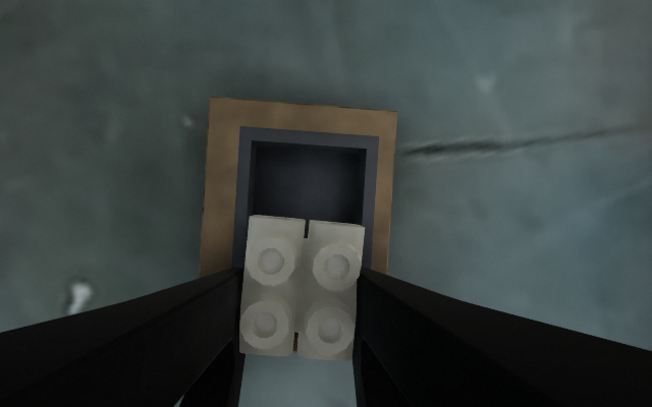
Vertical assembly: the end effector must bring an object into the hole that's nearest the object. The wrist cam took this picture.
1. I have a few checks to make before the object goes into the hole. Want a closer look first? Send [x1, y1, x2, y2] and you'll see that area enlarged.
[140, 7, 540, 407]
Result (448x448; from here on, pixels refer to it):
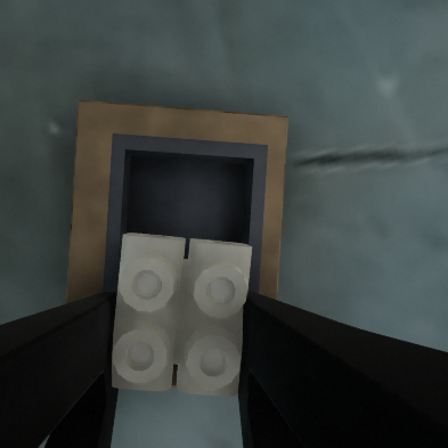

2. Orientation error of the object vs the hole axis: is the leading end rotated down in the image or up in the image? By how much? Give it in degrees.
0°

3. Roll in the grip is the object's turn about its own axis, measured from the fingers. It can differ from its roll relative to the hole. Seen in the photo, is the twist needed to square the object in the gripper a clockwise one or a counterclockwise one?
It's a counterclockwise twist.

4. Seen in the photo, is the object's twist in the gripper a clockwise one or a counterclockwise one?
It's a clockwise twist.

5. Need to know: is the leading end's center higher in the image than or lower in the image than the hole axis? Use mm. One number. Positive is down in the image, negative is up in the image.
+14

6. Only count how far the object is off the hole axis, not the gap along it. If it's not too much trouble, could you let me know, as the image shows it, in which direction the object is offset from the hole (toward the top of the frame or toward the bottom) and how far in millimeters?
Toward the bottom of the frame, 14 mm

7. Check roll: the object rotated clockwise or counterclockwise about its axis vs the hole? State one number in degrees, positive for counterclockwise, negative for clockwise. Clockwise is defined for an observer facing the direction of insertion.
-2

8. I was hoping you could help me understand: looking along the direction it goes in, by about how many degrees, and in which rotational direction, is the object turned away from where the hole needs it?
2° clockwise
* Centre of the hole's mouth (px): (185, 225)
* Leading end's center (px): (181, 303)
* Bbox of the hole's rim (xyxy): [116, 149, 254, 300]
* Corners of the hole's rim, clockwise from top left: (125, 149), (254, 158), (245, 300), (116, 294)
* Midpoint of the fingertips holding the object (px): (179, 324)

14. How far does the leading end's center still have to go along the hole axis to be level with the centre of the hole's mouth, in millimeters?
Unclear from nearly end-on: about 0 to 11 mm. A side view would help.
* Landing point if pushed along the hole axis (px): (181, 299)
